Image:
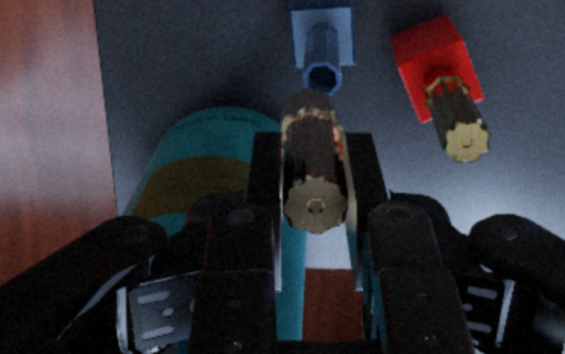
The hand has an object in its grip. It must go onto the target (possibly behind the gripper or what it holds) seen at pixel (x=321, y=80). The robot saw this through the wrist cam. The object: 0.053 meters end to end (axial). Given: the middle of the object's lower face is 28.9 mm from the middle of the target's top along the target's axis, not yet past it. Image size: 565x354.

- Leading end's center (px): [309, 114]
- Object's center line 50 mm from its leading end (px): [315, 199]
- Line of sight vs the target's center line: 20 degrees
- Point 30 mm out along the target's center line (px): [320, 114]
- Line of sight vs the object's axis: 23 degrees
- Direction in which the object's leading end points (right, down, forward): [-0.08, -0.43, 0.90]
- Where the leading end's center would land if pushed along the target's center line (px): [311, 80]
